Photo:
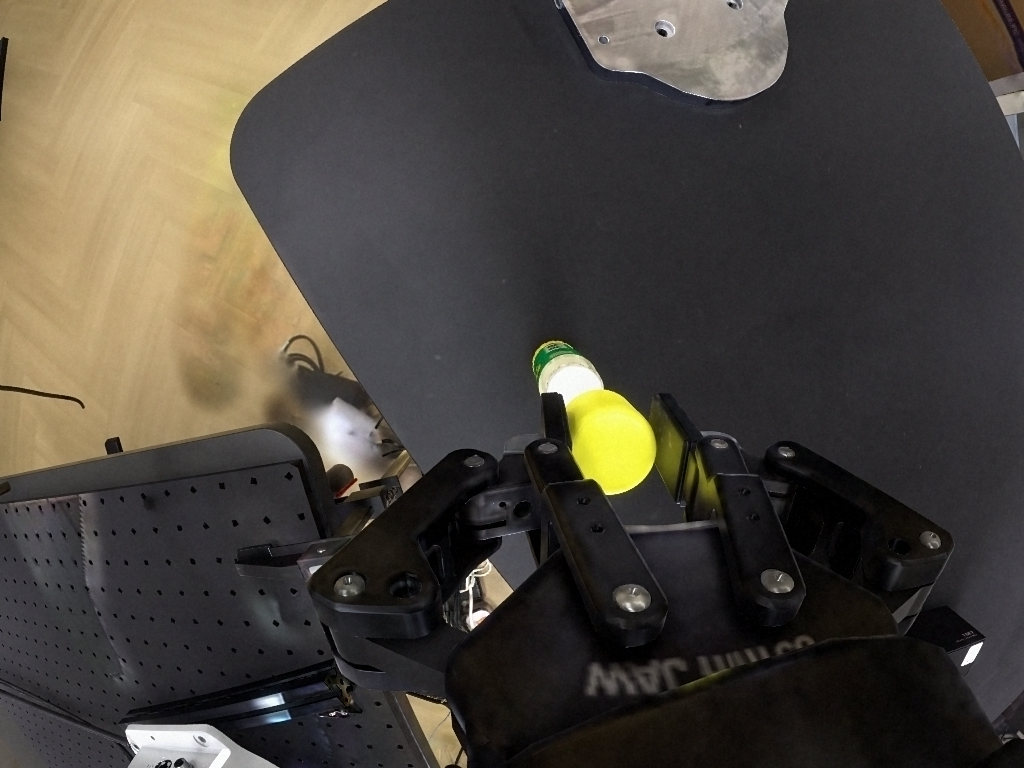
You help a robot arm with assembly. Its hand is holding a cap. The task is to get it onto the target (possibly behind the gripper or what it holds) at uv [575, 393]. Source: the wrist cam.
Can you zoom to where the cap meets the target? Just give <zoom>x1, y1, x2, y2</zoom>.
<zoom>540, 350, 720, 530</zoom>
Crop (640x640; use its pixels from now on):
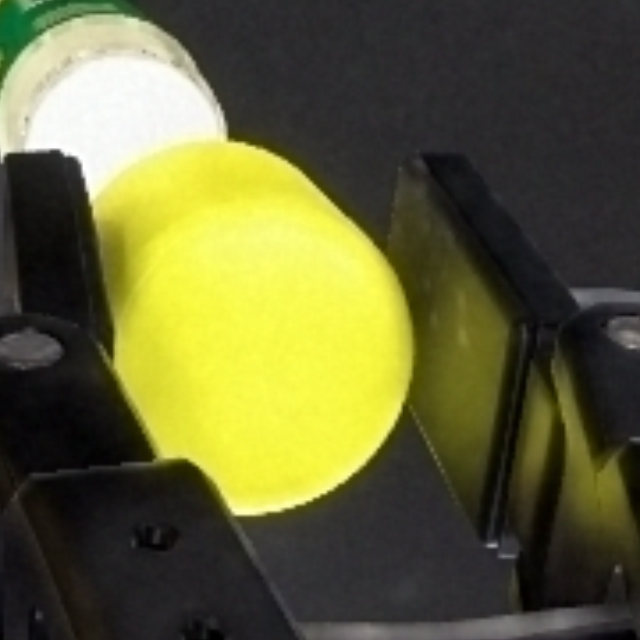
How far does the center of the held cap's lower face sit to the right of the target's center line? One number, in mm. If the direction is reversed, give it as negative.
5.2
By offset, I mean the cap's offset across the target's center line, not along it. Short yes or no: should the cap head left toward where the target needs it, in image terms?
Yes
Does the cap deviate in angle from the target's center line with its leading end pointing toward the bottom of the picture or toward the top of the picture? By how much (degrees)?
up, 0.7 degrees
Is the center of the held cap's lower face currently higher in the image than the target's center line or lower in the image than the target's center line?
lower
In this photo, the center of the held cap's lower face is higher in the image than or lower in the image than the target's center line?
lower
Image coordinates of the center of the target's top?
(126, 155)
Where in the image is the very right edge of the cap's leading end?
(346, 280)
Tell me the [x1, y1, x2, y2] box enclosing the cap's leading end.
[63, 140, 346, 416]
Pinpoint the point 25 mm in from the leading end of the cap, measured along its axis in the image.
(249, 352)
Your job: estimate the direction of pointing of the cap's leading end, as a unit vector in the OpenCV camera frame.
[0.01, -0.17, 0.98]
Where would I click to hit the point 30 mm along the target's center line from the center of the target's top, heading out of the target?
(160, 207)
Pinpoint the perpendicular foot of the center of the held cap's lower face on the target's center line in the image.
(160, 207)
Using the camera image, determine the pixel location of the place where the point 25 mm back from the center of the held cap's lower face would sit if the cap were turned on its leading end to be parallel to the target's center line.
(250, 349)
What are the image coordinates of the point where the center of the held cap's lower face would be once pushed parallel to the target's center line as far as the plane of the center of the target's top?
(166, 219)
